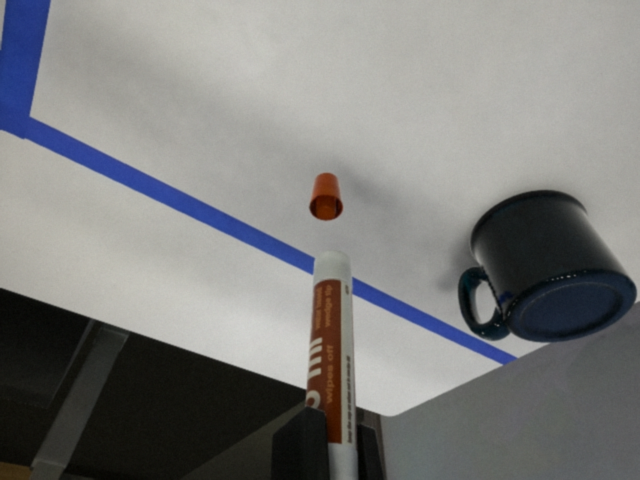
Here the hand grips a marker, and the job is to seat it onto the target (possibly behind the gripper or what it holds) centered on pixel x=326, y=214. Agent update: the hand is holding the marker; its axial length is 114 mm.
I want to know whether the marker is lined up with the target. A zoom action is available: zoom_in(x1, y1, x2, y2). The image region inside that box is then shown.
zoom_in(240, 180, 420, 360)
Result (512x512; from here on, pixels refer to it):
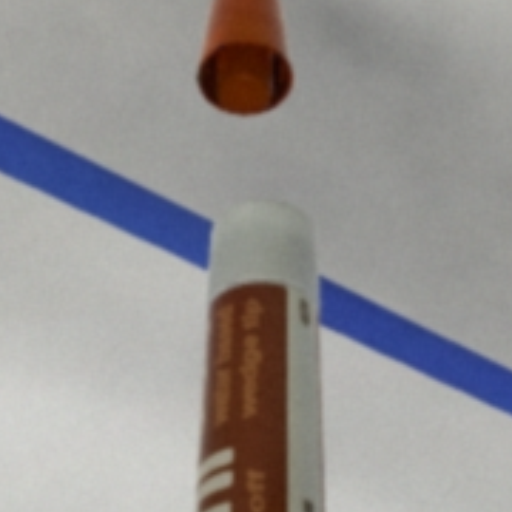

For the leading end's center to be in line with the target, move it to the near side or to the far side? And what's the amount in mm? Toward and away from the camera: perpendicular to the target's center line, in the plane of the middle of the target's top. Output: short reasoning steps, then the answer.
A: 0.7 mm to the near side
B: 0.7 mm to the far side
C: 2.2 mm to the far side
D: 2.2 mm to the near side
Leading end at (264, 235), target at (244, 97)
Gap along the axis ≈ 33.0 mm
Pushed straight on, it lands at (264, 106)
Its miss has a component of 8.9 px to the far side
Scale that way ≈ 4.12 px/mm
Offset = 8.9 / 4.12 = 2.2 mm
Answer: D

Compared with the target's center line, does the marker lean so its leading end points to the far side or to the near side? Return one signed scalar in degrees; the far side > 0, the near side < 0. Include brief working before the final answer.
Leading end at (264, 235)
30 mm back along its center line: (261, 387)
If it were straight, that would be at (264, 387)
The difference has a component of 0.4 px to the far side
At about 4.05 px/mm, that's 0.4 / 4.05 = 0.1 mm
Its rear end leans asin(0.1 / 30) = 0° that way
Answer: 0

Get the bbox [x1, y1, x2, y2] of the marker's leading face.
[211, 198, 317, 270]

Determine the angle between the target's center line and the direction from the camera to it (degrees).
40 degrees
